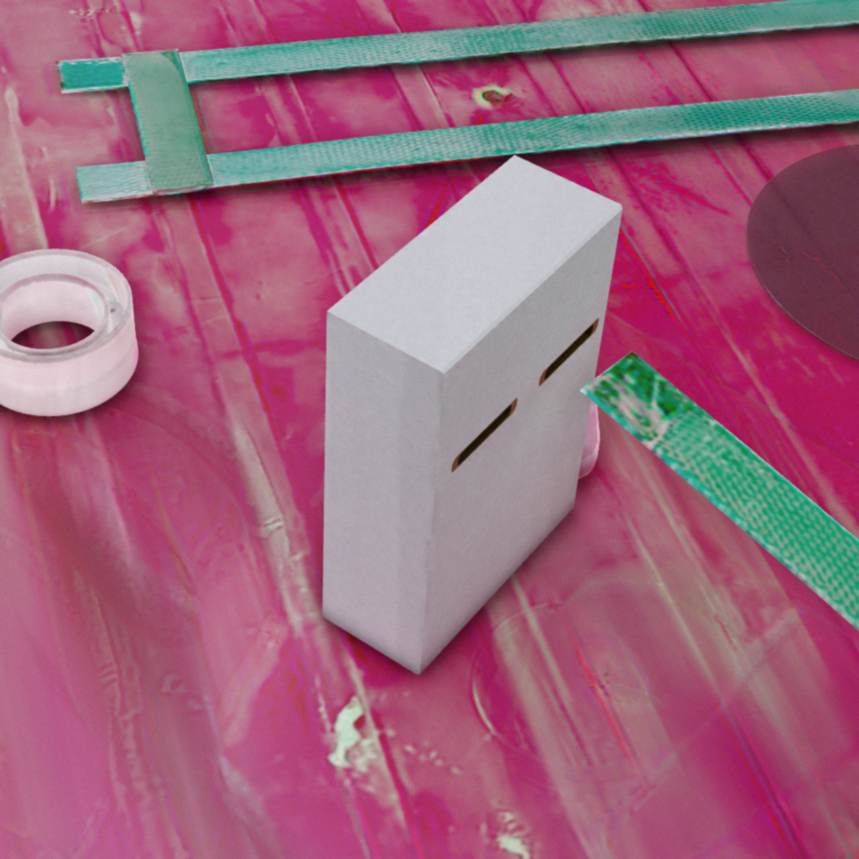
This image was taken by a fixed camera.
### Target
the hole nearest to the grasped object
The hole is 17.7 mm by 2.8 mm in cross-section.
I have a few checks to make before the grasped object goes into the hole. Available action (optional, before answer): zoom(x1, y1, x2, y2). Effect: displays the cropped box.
zoom(429, 210, 859, 640)
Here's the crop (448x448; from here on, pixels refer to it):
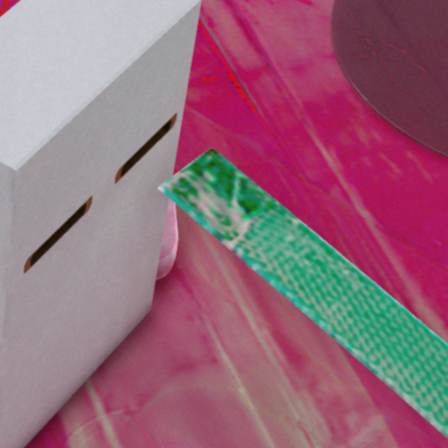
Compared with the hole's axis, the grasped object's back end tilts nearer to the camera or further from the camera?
further
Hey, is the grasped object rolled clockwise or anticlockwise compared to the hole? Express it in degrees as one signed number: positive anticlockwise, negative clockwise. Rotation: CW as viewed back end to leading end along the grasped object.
+3
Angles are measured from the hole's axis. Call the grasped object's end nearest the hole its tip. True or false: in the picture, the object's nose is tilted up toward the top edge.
True
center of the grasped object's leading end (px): (185, 167)
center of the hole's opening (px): (146, 147)
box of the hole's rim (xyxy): [120, 118, 171, 178]
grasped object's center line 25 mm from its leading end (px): (283, 255)
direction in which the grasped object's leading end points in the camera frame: [-0.69, -0.65, 0.31]
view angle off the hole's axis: 70°
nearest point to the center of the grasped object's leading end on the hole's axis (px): (185, 167)
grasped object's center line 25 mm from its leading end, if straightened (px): (301, 226)
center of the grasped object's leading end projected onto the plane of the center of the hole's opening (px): (146, 147)
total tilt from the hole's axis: 15°
